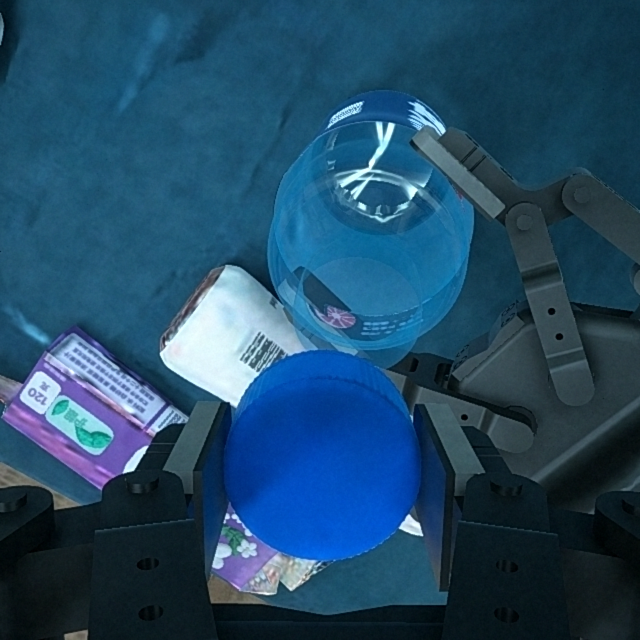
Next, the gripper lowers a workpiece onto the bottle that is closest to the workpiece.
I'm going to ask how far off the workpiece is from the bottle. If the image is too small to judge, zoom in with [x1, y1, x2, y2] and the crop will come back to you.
[180, 200, 560, 580]
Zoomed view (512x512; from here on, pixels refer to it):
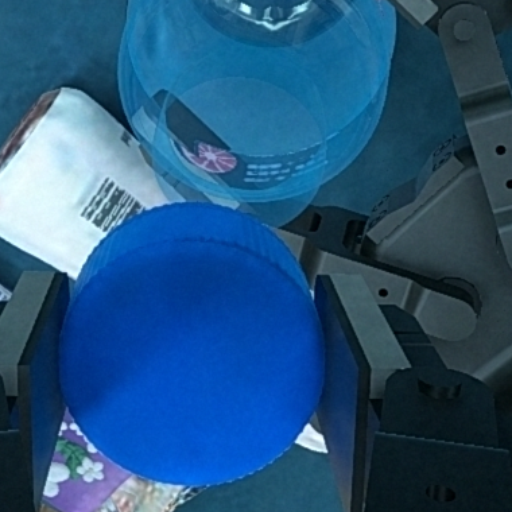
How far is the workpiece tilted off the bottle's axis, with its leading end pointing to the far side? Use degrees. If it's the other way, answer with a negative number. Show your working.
Leading end at x=191, y=317
20 mm back along its center line: x=191, y=368
If it were straight, that would be at x=176, y=393
The difference has a component of 24.8 px to the near side
At about 5.38 px/mm, that's 24.8 / 5.38 = 4.6 mm
Its back end leans asin(4.6 / 20) = 13° that way, so its leading end points to the far side
Answer: 13
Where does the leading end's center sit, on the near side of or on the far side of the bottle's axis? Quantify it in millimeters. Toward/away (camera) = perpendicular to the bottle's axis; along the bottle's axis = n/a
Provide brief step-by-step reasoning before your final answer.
Leading end at x=191, y=317, bottle at x=237, y=159
Gap along the axis ≈ 33.7 mm
Pushed straight on, it lands at x=209, y=220
Its miss has a component of 65.3 px to the far side
Scale that way ≈ 4.52 px/mm
Offset = 65.3 / 4.52 = 14.4 mm
Answer: 14.4 mm to the far side
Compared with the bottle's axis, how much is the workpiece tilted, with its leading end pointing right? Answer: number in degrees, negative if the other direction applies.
-5
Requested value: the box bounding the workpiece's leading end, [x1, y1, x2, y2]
[71, 201, 311, 426]
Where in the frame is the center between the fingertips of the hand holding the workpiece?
x=191, y=343
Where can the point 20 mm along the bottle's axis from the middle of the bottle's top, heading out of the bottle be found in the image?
x=229, y=208
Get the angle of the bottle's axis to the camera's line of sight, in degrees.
25
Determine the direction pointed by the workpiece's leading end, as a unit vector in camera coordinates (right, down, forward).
[0.00, -0.22, 0.98]
